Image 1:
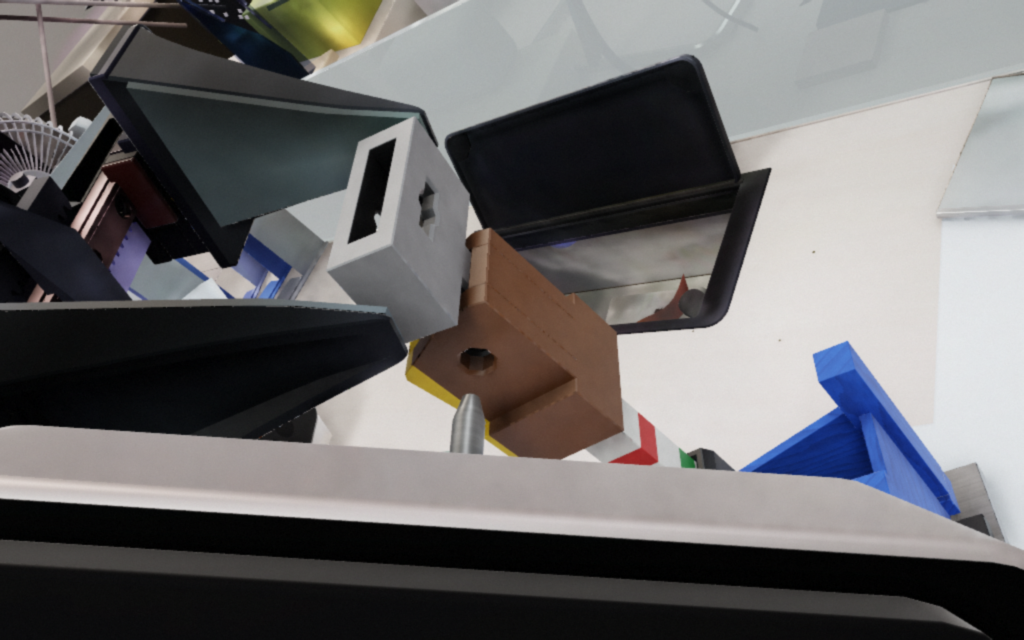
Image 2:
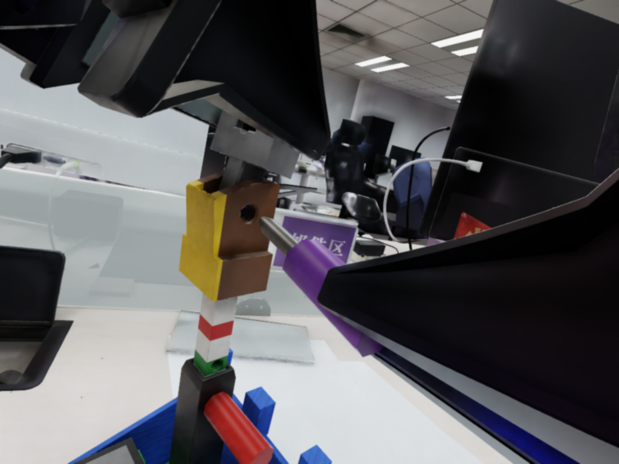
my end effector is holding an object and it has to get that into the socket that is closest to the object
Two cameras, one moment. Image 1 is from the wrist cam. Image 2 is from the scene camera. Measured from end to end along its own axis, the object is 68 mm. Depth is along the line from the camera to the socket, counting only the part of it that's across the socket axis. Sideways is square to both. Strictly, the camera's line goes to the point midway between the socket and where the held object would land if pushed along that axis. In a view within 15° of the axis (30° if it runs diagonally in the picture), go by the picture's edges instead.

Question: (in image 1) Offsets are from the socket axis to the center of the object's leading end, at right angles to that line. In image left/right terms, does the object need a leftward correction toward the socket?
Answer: No

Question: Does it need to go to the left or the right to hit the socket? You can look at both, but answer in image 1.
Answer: right

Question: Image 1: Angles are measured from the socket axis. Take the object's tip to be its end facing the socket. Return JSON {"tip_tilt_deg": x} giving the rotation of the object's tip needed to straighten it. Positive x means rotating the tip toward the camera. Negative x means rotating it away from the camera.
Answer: {"tip_tilt_deg": -11}

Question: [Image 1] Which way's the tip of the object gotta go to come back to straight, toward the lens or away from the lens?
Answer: Away

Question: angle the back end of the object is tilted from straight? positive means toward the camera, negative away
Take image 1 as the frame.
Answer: -11°
